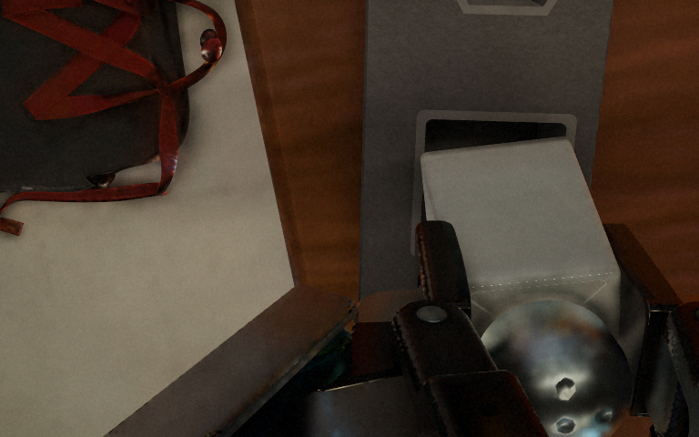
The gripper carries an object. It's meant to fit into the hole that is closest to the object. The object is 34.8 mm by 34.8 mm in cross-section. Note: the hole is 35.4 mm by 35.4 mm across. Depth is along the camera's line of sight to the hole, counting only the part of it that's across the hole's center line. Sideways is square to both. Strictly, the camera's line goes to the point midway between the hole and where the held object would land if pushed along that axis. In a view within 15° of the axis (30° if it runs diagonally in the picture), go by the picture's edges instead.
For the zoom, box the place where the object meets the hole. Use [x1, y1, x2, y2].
[250, 7, 680, 437]
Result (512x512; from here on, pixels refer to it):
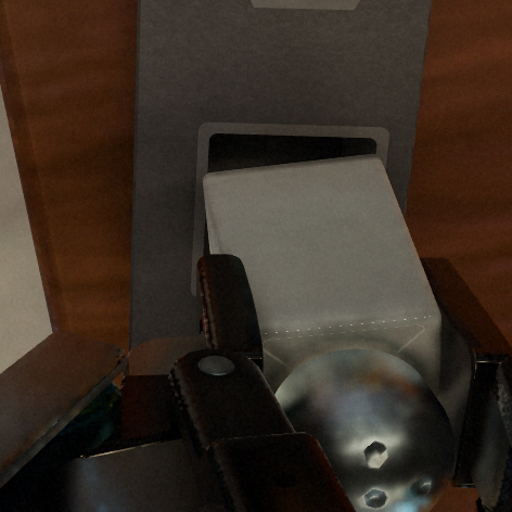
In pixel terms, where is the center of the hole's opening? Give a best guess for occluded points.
(286, 215)
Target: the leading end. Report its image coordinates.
(294, 240)
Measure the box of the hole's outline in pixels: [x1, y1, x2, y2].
[201, 133, 377, 293]
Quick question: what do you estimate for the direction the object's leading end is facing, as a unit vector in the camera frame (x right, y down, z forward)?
[0.03, -0.44, 0.90]
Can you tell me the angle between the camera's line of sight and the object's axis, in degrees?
26.7
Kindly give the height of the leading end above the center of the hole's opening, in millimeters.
14.7
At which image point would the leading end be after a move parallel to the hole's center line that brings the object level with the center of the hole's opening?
(286, 218)
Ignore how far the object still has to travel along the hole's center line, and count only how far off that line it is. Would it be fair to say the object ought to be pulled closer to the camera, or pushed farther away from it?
pulled
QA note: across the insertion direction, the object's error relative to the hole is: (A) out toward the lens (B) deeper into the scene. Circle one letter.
B
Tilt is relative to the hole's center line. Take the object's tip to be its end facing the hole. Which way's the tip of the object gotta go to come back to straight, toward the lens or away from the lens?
Away
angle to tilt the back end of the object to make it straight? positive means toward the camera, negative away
+6.3°
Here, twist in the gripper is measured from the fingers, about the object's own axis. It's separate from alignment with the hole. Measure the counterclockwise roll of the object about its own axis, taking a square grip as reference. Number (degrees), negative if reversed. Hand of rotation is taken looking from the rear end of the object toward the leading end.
7.3
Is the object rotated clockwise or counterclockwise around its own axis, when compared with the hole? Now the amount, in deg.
8.6° counterclockwise
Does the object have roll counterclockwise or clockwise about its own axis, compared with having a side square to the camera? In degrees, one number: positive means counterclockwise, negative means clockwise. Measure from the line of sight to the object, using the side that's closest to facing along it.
-12.1
